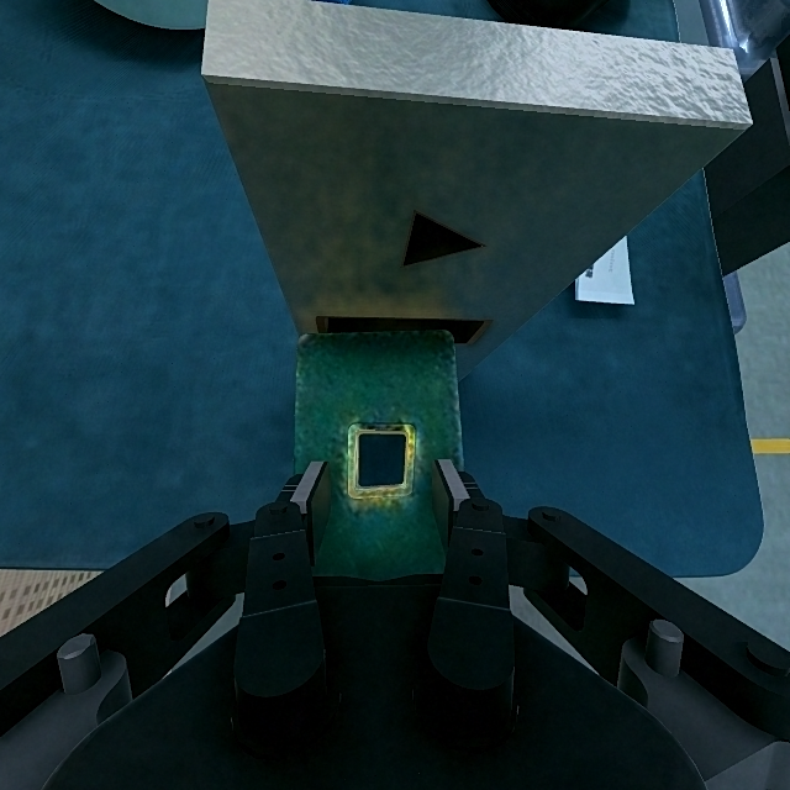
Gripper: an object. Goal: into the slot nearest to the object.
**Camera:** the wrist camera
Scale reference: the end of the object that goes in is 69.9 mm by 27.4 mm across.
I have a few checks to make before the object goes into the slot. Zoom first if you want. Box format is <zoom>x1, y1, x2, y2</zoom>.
<zoom>220, 230, 620, 630</zoom>
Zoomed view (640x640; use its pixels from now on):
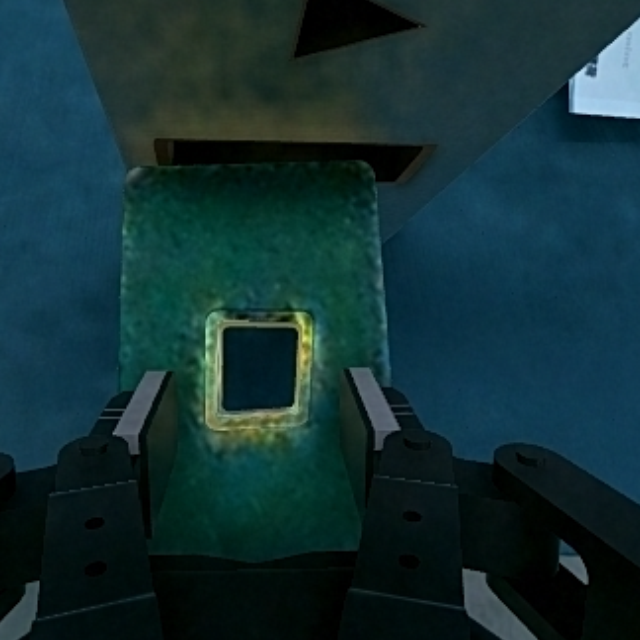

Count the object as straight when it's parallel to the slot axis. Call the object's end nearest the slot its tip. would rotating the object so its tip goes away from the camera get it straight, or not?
yes

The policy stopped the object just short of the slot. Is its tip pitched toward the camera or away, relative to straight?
Its tip is pitched toward the camera.

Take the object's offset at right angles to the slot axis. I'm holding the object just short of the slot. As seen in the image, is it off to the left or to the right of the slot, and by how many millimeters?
To the left, 12.2 mm

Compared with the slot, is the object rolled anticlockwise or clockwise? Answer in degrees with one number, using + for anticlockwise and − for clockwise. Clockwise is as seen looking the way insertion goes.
5

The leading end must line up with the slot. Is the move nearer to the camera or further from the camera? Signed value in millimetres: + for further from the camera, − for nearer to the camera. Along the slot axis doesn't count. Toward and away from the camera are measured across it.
2.2
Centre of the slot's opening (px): (292, 163)
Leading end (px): (251, 175)
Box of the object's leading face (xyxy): [129, 157, 370, 191]
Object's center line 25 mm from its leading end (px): (253, 258)
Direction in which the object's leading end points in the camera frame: [-0.03, -0.99, 0.16]
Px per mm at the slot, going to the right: 3.3
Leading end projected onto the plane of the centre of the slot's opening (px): (251, 162)
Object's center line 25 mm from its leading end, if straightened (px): (253, 257)
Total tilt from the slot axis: 3°
